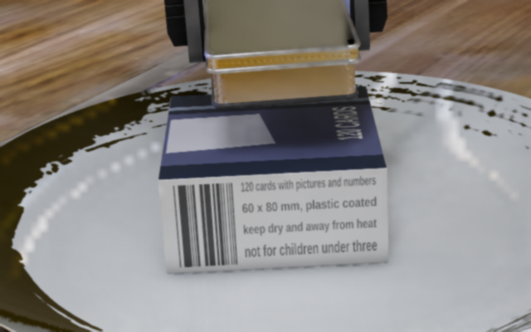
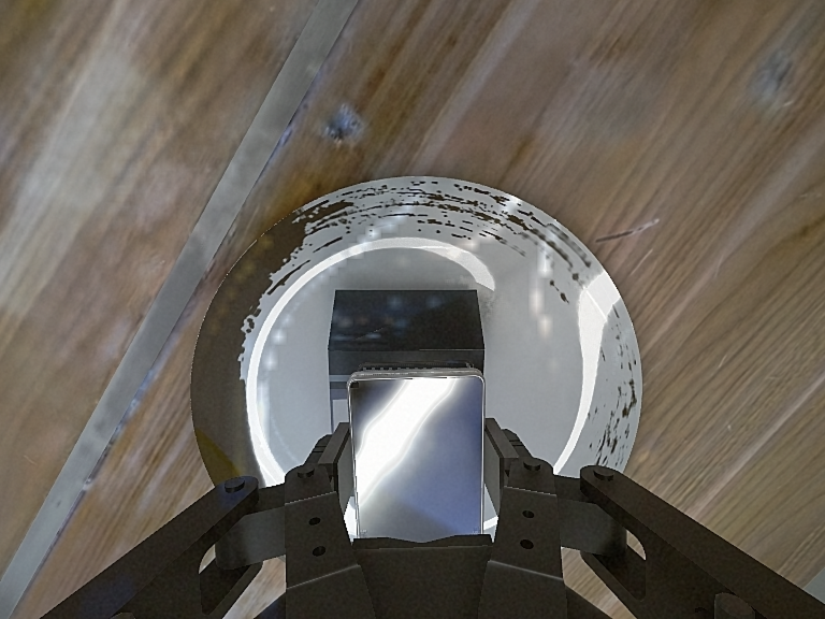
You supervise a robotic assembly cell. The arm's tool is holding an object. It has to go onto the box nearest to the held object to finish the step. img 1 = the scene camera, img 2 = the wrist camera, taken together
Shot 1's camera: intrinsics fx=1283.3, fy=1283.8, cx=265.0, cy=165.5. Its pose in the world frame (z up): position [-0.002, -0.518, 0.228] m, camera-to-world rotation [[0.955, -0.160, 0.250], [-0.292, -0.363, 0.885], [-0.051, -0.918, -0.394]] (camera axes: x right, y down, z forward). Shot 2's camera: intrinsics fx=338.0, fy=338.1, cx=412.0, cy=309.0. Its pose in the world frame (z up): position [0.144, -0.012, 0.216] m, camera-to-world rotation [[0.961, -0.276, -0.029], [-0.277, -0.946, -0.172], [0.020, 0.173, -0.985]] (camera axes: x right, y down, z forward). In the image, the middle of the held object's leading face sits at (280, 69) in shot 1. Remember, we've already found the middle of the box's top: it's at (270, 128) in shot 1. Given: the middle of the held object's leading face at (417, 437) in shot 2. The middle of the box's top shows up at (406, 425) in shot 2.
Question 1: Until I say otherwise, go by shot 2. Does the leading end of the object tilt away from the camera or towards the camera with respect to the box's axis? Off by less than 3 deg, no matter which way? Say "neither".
neither

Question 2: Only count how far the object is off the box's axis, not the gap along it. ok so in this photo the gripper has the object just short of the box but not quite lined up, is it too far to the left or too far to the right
too far to the right

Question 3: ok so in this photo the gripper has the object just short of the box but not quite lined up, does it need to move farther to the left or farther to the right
farther to the left

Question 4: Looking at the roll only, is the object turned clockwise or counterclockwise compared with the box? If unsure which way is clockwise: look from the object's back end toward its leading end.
counterclockwise

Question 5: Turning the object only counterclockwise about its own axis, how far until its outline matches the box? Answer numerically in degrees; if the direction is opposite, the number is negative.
-2

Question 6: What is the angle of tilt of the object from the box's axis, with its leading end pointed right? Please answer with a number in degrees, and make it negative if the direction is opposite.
1

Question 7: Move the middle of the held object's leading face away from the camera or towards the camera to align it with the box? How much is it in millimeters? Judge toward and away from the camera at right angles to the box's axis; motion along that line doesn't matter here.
5.1 mm away

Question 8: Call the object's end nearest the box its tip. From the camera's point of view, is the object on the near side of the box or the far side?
The near side.
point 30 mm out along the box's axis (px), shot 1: (266, 50)
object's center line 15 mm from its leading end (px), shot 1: (277, 30)
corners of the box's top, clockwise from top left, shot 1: (169, 95), (366, 84), (388, 167), (156, 179)
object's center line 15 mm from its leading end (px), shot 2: (418, 458)
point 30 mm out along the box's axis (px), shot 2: (406, 461)
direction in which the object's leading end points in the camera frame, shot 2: [-0.01, -0.19, 0.98]
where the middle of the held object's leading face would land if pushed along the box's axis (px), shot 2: (415, 415)
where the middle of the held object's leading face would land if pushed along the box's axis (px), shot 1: (282, 122)

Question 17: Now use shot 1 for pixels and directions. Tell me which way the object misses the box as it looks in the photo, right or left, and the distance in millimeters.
Right, 4.7 millimeters

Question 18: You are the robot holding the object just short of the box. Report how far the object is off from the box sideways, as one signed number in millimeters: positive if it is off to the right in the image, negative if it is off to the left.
+4.7 mm
